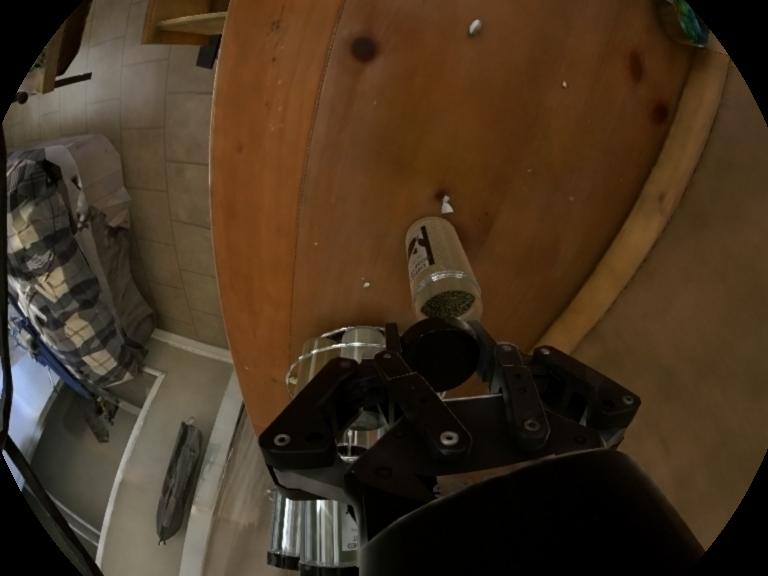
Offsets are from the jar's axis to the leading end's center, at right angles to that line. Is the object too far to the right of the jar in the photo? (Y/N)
N
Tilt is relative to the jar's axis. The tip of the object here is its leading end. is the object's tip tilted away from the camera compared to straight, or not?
yes
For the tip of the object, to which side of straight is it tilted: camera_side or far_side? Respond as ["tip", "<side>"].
["tip", "far_side"]
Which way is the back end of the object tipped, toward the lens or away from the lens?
Toward the lens
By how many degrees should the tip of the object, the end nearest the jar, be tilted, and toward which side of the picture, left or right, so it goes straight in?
6.3° to the right
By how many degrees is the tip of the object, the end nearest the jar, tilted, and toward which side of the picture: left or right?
6.3° to the left
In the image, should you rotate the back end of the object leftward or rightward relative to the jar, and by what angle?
Leftward, 6.3°
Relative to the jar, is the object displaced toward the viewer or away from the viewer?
Away from the viewer
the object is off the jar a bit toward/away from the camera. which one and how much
away, 6.3 mm
